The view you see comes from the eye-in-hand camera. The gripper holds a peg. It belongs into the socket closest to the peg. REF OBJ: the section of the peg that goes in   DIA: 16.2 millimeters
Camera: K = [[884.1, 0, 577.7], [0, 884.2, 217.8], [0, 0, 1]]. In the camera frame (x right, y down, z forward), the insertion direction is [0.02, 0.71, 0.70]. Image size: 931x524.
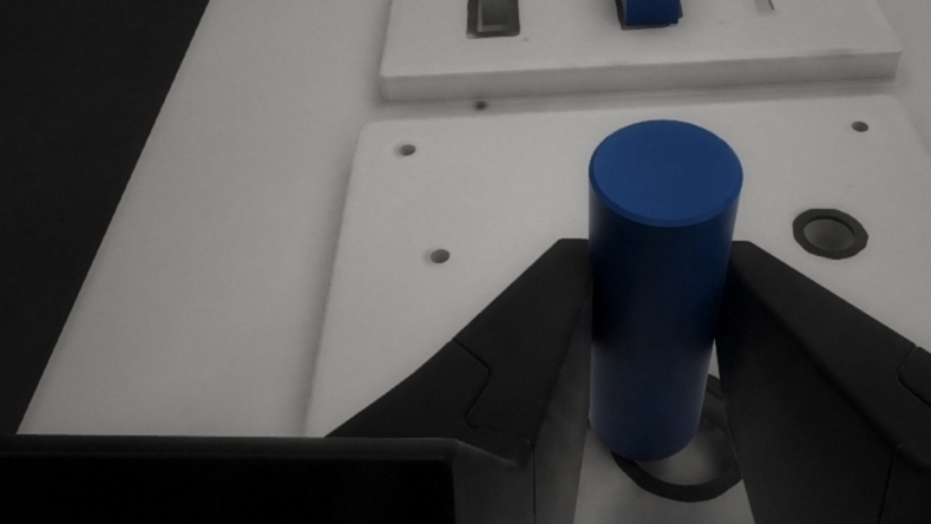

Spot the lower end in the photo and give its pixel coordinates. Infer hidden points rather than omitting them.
[643, 412]
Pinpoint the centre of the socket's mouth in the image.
[682, 431]
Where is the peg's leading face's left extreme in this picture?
[588, 405]
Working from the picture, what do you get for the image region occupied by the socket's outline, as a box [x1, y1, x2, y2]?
[623, 381, 741, 484]
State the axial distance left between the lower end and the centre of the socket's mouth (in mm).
1.4
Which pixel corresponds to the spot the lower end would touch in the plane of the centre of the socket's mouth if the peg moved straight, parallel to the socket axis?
[643, 417]
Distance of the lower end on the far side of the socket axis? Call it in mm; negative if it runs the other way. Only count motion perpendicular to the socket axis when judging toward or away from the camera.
+1.6
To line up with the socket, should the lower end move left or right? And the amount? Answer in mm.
5.8 mm right
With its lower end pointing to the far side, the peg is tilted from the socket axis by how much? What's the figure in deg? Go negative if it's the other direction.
+2
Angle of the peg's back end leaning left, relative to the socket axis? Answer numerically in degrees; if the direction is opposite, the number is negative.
-1
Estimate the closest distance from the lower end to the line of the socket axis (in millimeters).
6.0
